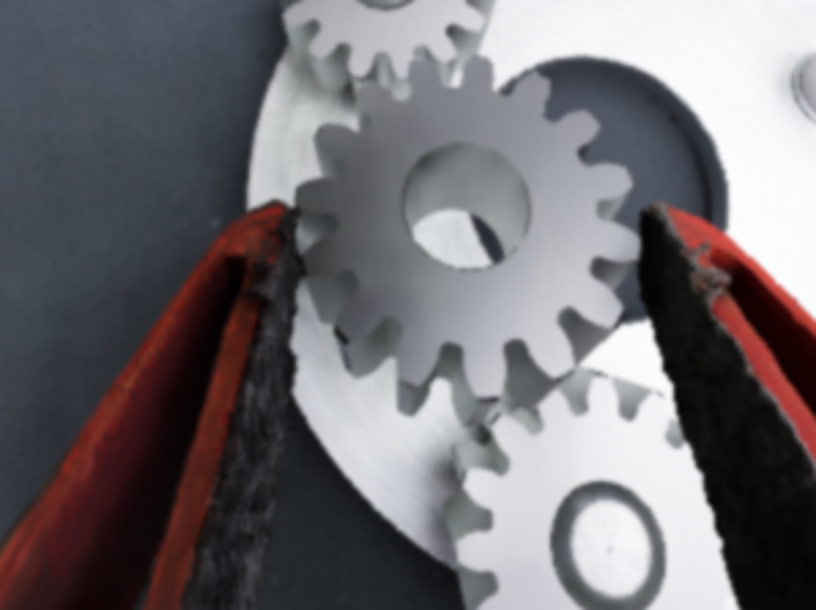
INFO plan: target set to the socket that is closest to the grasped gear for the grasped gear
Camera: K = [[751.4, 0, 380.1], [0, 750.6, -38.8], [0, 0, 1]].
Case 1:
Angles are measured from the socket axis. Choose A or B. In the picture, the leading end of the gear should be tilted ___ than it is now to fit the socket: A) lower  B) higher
B
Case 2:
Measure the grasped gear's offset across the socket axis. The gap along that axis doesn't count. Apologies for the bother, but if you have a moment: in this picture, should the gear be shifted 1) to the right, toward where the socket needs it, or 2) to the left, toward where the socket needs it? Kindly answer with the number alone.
1
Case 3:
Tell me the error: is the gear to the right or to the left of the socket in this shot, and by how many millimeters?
To the left, 30.4 millimeters
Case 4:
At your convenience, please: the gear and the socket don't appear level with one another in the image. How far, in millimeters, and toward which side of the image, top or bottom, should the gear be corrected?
Toward the top, 16.3 mm
